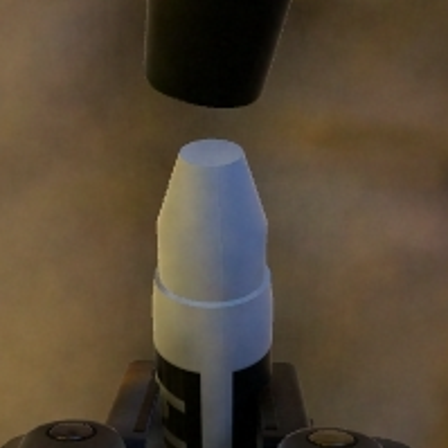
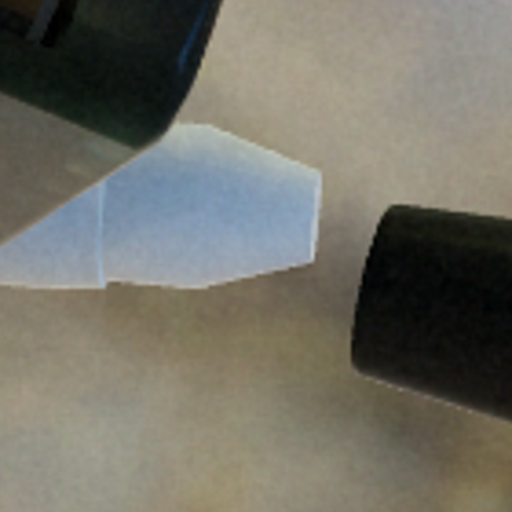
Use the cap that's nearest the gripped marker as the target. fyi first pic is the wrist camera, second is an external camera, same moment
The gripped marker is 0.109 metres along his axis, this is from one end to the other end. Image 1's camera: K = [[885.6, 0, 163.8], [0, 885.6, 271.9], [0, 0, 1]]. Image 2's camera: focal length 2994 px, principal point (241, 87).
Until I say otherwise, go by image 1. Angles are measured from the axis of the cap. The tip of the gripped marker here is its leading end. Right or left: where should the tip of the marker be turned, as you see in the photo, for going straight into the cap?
right
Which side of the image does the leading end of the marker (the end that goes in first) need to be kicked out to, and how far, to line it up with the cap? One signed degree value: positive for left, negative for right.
-11°
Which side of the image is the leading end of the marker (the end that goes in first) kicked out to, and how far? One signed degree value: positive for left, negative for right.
11°
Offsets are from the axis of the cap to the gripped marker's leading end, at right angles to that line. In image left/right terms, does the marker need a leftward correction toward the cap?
Yes
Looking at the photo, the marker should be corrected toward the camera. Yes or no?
No
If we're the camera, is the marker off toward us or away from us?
toward us
